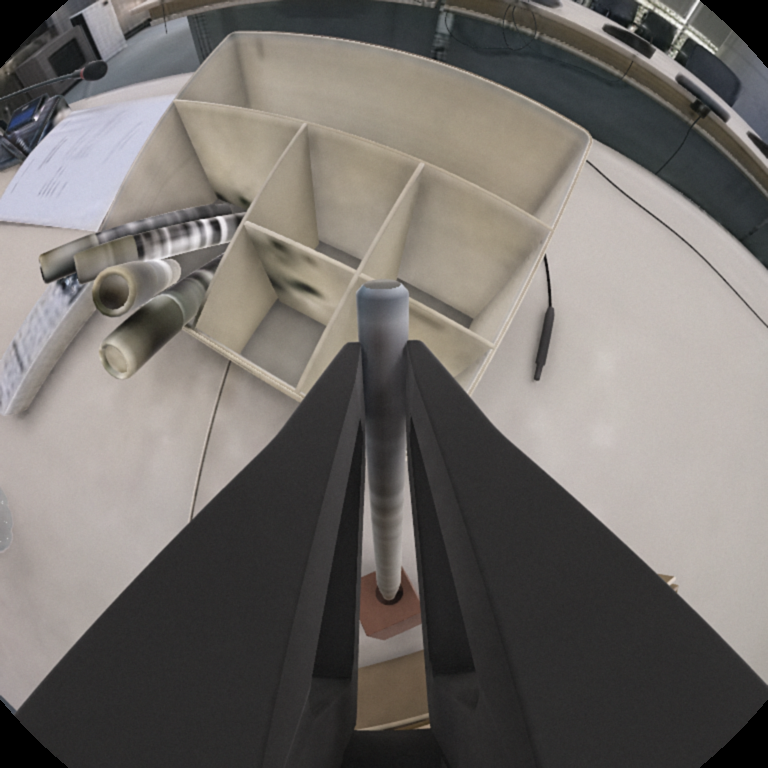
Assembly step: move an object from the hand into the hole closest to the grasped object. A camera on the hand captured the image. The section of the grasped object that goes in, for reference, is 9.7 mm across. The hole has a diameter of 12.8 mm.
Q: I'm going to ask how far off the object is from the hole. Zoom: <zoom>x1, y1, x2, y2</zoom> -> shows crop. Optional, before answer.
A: <zoom>330, 540, 430, 640</zoom>
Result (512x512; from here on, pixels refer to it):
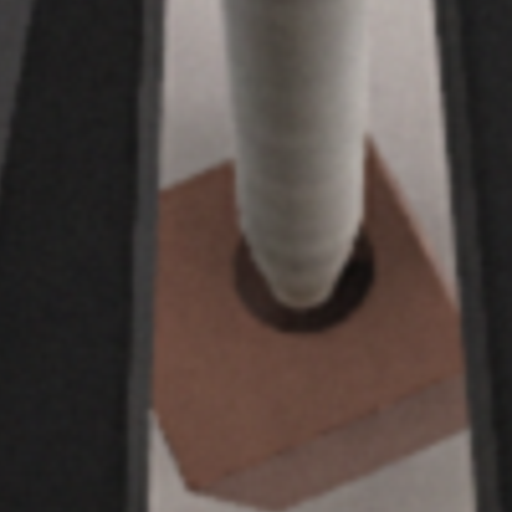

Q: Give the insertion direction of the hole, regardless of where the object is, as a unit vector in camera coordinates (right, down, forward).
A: [0.20, 0.70, 0.68]

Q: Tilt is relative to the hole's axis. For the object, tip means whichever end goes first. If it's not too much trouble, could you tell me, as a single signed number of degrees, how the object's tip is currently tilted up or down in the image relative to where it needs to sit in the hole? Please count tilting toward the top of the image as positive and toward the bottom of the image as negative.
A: -11°

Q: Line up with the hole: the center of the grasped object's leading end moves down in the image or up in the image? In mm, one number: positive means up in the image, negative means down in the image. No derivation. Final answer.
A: +2

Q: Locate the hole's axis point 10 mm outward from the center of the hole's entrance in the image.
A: (281, 246)

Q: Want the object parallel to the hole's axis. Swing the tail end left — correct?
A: yes

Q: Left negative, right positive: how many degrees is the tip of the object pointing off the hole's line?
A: -10°

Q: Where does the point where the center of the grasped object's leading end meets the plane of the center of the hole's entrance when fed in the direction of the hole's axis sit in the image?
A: (305, 286)

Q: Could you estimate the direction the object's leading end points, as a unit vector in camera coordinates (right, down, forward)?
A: [0.02, 0.84, 0.54]

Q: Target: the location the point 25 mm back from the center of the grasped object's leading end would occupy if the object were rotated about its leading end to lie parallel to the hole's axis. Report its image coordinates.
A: (240, 227)

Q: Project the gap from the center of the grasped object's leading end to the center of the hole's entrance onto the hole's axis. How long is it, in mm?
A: 2 mm

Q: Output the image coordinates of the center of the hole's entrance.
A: (303, 267)

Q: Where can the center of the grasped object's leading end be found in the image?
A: (301, 283)

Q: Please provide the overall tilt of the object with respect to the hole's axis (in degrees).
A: 15
